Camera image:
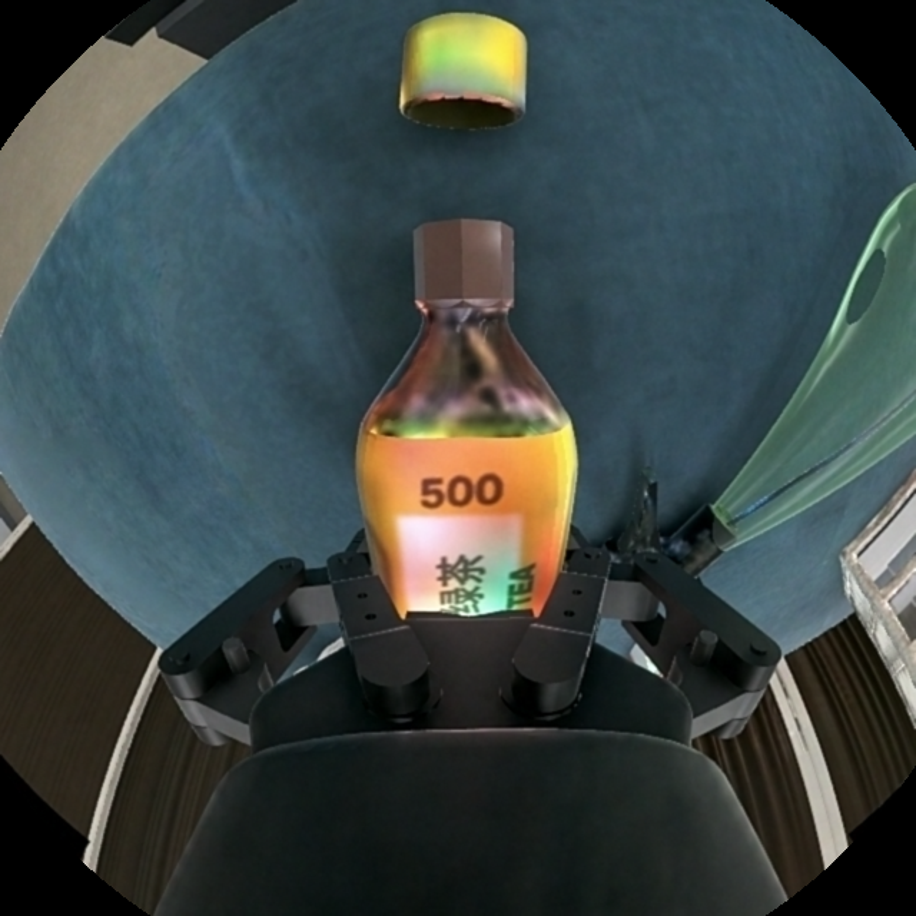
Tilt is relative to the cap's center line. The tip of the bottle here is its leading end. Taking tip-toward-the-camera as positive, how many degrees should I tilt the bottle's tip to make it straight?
9 degrees
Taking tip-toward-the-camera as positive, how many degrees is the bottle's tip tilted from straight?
-9 degrees
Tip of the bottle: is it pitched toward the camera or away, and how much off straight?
Away, 9°
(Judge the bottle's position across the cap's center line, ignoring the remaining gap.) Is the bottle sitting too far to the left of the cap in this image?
No
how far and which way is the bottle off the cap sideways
1.6 mm right
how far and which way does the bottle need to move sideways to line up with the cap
1.6 mm left
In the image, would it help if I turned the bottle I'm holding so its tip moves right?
Yes
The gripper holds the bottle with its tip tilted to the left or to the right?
The tip is tilted to the left.
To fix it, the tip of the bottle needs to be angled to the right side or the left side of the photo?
It needs to be angled to the right side.
